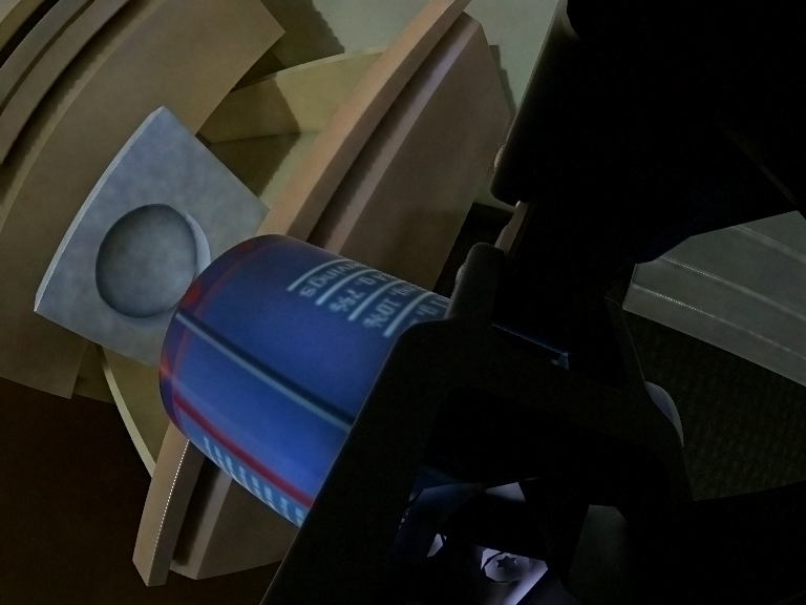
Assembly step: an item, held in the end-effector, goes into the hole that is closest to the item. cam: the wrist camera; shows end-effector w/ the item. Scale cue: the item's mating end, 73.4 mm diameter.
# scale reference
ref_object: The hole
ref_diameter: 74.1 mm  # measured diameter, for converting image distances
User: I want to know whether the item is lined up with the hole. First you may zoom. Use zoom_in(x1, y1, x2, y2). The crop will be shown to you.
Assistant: zoom_in(30, 180, 420, 570)
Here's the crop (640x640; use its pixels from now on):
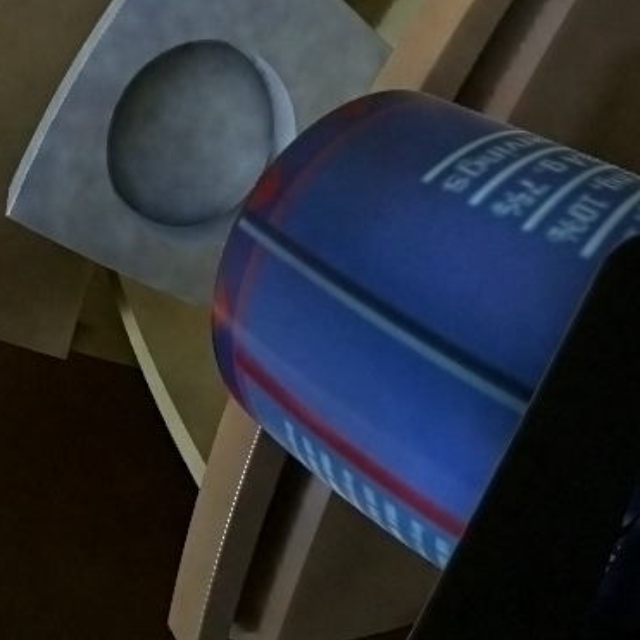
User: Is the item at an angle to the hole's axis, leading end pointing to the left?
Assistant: Yes
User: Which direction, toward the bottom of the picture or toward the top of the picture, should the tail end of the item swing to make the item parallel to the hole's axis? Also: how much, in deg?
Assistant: Up, 10.6°
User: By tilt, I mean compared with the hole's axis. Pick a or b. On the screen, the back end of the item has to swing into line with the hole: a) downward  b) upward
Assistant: b
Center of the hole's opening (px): (205, 147)
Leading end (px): (364, 269)
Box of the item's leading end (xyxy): [209, 88, 474, 424]
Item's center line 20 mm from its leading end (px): (440, 315)
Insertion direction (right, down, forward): [-0.81, -0.29, 0.52]
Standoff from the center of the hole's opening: 112.8 mm
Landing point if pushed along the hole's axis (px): (206, 145)
